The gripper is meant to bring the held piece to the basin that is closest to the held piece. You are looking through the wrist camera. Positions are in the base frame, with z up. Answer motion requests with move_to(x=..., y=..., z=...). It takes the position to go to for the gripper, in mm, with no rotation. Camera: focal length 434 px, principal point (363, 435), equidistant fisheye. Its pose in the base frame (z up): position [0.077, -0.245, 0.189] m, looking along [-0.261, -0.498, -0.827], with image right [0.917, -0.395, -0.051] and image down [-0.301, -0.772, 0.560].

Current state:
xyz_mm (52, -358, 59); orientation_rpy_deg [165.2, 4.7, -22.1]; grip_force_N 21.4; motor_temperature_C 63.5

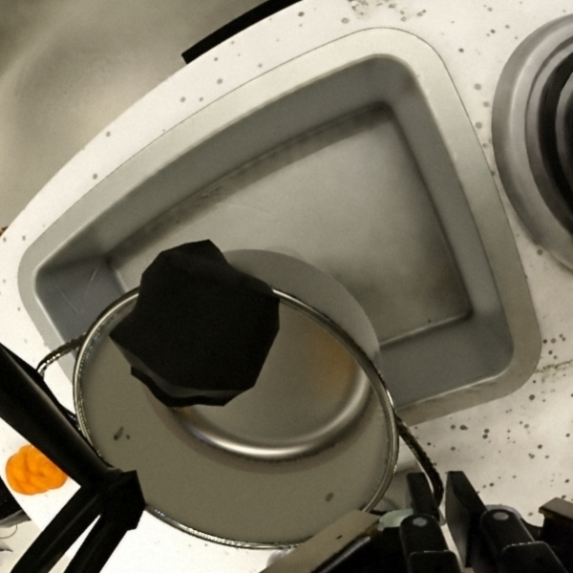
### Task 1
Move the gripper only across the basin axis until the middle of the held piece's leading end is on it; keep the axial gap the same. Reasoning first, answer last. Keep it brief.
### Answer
Now at (52, -358, 59)
Move by (4, 28, 0)
x: 52 + 4 = 56
y: -358 + 28 = -330
z: 59 + 0 = 59
Answer: move_to(x=56, y=-330, z=59)
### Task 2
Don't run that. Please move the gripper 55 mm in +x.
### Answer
move_to(x=107, y=-358, z=59)
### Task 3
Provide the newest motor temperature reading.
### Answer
63.5 C
